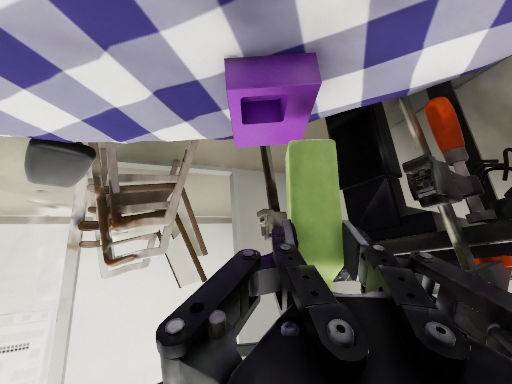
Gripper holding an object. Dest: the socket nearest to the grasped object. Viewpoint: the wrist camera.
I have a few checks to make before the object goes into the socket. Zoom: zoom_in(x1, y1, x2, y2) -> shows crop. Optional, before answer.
zoom_in(190, 60, 430, 300)
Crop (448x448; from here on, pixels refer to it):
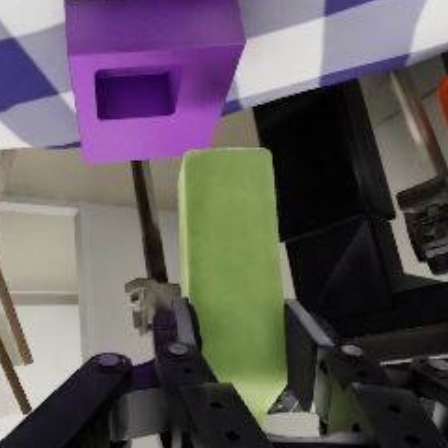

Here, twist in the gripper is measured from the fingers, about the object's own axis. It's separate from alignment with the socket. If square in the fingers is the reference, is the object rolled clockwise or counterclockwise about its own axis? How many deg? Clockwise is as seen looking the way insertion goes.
0 degrees

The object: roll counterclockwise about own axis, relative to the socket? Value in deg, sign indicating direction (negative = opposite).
3

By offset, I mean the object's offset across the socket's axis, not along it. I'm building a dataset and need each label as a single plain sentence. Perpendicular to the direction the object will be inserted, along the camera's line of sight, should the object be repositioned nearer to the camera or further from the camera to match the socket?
It should be repositioned nearer to the camera.

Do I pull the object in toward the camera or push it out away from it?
Pull it in toward the camera, 5.6 mm.

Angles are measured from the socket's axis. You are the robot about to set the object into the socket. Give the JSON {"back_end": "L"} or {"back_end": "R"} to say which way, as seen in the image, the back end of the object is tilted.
{"back_end": "L"}

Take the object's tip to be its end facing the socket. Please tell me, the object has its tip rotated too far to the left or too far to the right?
Too far to the right.

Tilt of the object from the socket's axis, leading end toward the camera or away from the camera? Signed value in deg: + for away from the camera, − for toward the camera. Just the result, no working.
-4

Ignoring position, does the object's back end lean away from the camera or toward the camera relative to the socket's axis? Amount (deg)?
Away, 4 degrees

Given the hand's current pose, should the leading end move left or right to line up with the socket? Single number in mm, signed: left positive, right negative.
28.9

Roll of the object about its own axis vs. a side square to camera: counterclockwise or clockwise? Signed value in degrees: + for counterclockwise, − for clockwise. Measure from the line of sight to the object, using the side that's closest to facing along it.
-11

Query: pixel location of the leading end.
(221, 162)

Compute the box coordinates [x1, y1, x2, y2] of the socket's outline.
[93, 63, 184, 121]

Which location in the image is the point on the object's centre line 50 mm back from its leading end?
(228, 289)

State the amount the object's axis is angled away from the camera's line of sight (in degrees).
68 degrees

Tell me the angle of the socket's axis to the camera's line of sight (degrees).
54 degrees

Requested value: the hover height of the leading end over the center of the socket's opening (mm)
34.2 mm

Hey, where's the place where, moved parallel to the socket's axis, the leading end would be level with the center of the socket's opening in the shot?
(208, 89)
